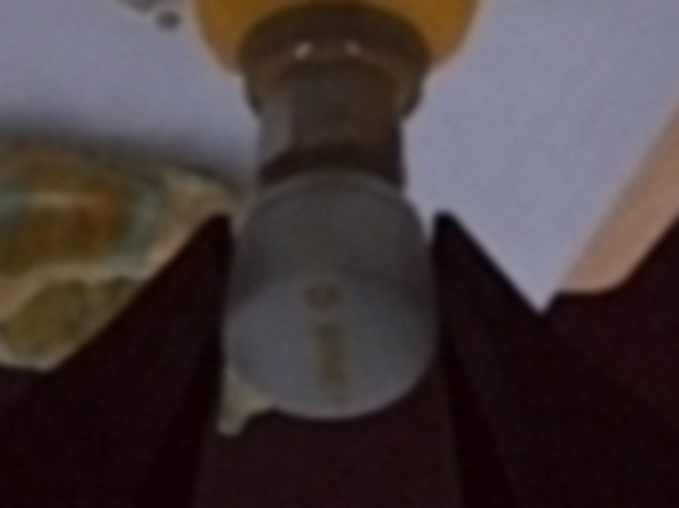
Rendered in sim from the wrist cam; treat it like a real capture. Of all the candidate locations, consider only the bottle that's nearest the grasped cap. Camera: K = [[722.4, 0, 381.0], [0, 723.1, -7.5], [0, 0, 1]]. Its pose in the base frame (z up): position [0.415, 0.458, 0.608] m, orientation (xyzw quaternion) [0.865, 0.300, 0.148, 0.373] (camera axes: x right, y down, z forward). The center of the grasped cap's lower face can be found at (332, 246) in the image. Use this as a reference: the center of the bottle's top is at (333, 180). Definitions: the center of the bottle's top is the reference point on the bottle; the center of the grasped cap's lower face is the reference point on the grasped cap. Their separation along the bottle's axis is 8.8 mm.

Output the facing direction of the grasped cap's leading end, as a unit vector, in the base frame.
[0.24, -0.32, -0.92]
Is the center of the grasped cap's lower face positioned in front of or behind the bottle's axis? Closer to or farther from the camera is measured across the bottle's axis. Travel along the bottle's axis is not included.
behind
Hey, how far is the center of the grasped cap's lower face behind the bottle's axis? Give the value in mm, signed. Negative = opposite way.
6
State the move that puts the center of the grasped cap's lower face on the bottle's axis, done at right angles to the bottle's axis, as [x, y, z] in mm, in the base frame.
[-3.3, 4.6, 0.0]
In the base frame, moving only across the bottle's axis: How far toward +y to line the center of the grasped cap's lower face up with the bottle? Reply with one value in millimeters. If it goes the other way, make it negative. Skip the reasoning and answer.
5
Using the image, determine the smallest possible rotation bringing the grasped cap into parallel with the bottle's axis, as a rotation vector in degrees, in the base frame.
[19, 14, 0]
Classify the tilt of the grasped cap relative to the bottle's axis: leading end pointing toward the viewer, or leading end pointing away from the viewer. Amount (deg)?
23 degrees away
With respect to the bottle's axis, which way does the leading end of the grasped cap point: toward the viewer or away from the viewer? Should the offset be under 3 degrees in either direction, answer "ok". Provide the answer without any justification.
away
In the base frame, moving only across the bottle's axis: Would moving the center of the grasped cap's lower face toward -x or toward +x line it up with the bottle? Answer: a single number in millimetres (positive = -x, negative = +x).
3
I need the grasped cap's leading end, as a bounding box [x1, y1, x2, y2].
[235, 168, 428, 316]
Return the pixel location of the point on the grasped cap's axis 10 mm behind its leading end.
(331, 295)
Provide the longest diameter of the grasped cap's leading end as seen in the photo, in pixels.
193
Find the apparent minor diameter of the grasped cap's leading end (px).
148
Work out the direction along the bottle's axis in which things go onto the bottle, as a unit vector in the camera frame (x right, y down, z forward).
[-0.03, -0.73, 0.68]
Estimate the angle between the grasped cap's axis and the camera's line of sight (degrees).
43
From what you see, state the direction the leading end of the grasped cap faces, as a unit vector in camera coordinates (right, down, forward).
[-0.05, -0.41, 0.91]
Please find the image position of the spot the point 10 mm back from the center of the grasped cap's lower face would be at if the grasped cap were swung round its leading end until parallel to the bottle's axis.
(331, 310)
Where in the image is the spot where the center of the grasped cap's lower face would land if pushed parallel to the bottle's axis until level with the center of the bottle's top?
(333, 196)
